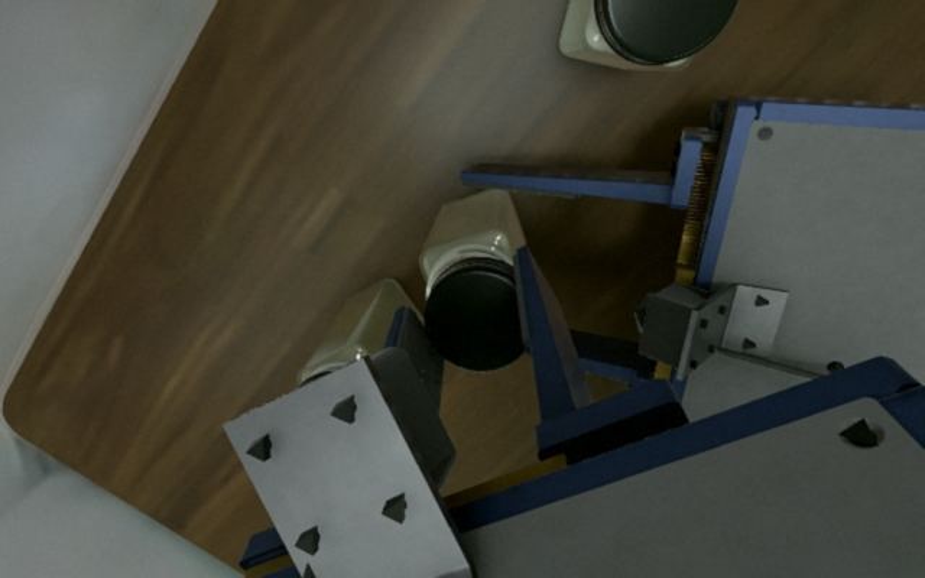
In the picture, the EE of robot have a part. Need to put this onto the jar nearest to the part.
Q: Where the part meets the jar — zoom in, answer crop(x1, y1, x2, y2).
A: crop(370, 170, 600, 400)
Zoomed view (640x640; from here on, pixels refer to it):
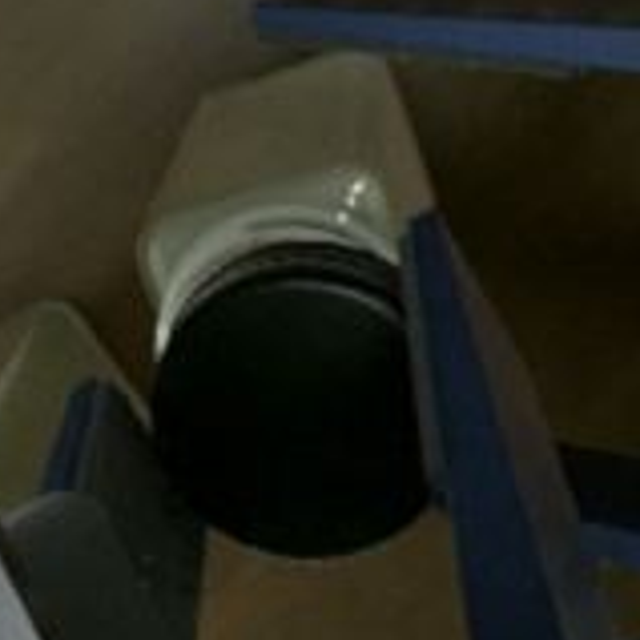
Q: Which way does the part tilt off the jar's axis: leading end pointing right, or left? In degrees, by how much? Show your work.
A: Leading end at [312, 388]
10 mm back along its center line: [304, 414]
If it were straight, that would be at [309, 422]
The difference has a component of 5.4 px left
At about 7.81 px/mm, that's 5.4 / 7.81 = 0.7 mm
Its rear end leans asin(0.7 / 10) = 4° that way, so its leading end points right
So: Right, 4 degrees
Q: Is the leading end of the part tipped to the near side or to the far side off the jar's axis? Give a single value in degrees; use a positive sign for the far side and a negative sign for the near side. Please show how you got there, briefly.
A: If it were straight, the part would be seen about 26° from end-on
It's seen about 21° from end-on
Its rear end leans 26 - 21 = 5° to the near side, so its leading end points to the far side
So: 5
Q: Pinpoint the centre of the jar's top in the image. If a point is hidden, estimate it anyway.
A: [286, 368]
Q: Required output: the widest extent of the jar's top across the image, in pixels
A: 257 px
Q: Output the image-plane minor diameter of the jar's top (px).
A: 230 px
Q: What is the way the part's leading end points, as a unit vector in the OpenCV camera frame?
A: [0.14, -0.30, 0.94]
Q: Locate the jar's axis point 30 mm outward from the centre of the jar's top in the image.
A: [272, 476]
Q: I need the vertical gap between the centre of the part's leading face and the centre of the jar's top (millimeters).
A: 5.2 mm
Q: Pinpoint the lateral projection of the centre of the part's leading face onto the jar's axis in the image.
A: [284, 385]
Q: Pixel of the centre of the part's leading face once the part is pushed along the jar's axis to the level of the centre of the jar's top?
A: [314, 371]
